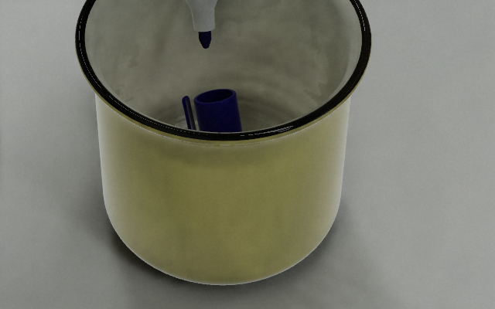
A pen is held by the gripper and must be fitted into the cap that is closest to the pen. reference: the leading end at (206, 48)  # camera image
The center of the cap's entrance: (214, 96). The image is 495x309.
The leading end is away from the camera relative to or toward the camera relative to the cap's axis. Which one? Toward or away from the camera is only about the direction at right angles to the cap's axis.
Toward

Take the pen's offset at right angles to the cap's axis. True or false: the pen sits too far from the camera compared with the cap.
False

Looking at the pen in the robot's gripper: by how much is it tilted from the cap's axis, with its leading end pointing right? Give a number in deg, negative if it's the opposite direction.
-5.2

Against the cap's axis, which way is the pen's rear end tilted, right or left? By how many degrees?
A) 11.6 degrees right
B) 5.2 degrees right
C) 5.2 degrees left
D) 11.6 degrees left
B
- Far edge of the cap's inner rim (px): (213, 90)
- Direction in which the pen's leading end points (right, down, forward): [0.06, 0.91, 0.42]
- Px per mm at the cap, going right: 2.8
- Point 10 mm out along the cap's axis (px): (209, 69)
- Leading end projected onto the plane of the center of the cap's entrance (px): (215, 100)
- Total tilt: 6.5 degrees
